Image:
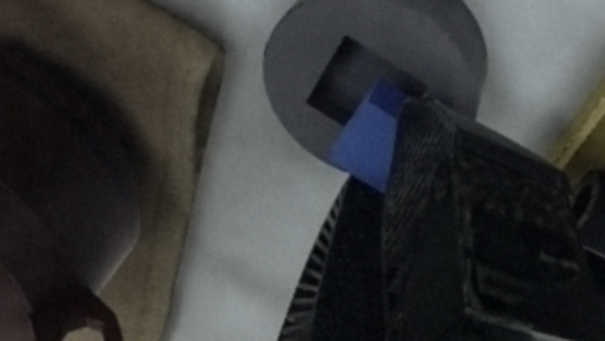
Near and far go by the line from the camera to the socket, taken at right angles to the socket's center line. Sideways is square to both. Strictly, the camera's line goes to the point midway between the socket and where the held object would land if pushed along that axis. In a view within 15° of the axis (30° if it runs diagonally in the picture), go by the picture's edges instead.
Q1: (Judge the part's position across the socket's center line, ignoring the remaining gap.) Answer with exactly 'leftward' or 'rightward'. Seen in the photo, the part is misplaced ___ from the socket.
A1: rightward

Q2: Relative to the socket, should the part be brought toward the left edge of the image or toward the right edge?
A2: It should be brought toward the left edge.

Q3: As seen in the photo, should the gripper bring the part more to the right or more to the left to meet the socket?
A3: It should bring it more to the left.

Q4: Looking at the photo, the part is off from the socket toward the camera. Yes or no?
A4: No

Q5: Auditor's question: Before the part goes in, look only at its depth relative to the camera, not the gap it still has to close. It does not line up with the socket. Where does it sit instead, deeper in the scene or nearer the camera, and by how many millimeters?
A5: Deeper in the scene, 4 mm
